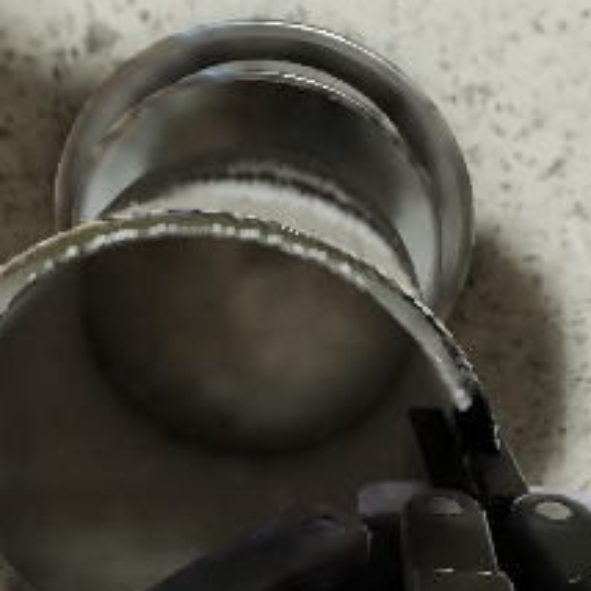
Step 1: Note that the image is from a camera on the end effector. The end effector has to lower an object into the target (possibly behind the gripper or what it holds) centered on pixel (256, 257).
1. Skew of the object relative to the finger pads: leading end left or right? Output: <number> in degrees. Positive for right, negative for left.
2

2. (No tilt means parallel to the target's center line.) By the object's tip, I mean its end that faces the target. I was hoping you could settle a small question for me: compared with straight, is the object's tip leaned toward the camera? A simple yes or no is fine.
No

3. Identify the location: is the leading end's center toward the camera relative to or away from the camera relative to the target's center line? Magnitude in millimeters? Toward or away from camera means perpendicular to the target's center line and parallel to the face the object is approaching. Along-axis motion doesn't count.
Toward, 1 mm

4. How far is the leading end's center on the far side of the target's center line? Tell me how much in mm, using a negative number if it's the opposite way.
-1
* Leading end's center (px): [248, 310]
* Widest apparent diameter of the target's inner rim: 359 px
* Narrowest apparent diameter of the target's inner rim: 319 px
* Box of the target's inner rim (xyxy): [80, 78, 435, 404]
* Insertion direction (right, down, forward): [0.05, -0.47, 0.88]
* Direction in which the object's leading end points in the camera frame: [0.04, -0.38, 0.92]
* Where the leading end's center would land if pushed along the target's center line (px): [259, 256]
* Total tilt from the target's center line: 5°
